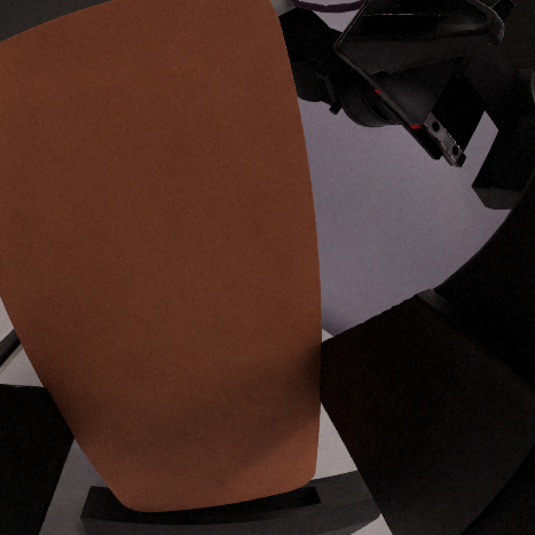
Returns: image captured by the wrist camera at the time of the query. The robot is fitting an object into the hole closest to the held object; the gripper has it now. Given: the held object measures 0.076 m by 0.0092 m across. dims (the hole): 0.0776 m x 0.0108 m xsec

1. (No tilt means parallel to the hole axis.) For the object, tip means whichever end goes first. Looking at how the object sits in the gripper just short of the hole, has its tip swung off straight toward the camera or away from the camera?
Its tip has swung 9° away from the camera.
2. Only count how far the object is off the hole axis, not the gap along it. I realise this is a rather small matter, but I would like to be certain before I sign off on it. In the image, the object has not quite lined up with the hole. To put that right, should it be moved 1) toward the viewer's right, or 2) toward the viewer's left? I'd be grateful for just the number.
1
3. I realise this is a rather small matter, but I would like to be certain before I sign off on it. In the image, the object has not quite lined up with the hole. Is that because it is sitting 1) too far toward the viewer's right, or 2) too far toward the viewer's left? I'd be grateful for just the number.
2
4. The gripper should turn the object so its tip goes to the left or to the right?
So the tip goes to the left.
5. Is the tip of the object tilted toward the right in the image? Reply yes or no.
yes
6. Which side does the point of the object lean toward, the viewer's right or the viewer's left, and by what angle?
The viewer's right, 9°
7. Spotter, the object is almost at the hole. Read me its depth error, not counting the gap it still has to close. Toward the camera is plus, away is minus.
+1.2 mm
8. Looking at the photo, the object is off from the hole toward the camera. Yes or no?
Yes
